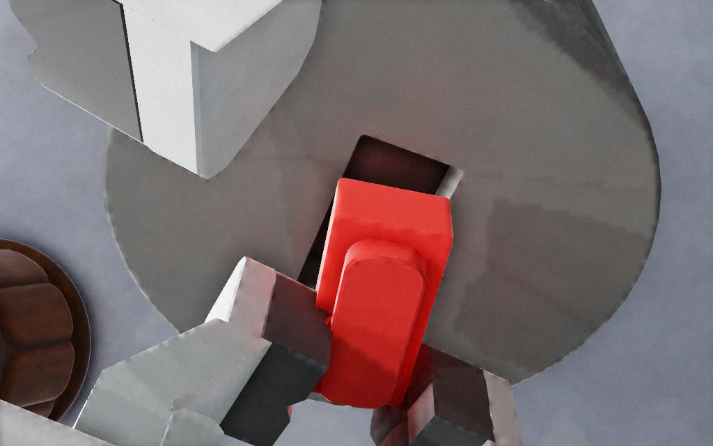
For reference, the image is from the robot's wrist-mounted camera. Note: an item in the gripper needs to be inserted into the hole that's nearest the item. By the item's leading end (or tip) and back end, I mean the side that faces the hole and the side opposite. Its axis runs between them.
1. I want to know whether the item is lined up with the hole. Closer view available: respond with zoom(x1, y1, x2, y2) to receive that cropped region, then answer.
zoom(200, 70, 560, 430)
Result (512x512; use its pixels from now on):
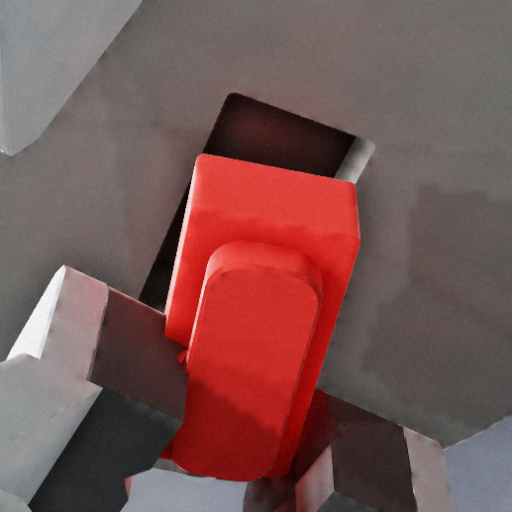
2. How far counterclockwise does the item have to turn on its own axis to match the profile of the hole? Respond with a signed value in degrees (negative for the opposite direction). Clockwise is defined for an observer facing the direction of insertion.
-9.8
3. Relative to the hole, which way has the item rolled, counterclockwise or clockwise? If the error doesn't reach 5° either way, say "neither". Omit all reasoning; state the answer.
counterclockwise
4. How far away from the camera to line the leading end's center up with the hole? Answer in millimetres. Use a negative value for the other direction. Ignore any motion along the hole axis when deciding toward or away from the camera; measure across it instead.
-1
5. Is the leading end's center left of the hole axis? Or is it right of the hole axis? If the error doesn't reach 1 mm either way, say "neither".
neither
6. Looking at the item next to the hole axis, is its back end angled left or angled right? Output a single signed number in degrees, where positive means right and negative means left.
1.0
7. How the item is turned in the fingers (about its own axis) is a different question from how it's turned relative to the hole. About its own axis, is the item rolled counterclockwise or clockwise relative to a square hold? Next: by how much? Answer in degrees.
18.2° counterclockwise
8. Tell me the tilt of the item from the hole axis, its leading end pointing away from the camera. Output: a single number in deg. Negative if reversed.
4.6
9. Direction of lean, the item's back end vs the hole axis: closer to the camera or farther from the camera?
closer
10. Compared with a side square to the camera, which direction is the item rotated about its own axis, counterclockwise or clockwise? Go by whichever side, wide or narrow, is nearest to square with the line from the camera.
clockwise
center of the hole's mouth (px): [248, 230]
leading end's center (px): [245, 294]
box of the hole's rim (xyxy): [135, 90, 377, 347]
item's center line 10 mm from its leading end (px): [242, 354]
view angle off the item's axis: 36.2°
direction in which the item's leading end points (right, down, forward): [0.05, -0.53, 0.84]
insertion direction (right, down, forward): [0.07, -0.60, 0.80]
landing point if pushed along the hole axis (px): [250, 234]
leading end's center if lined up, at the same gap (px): [243, 289]
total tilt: 4.8°
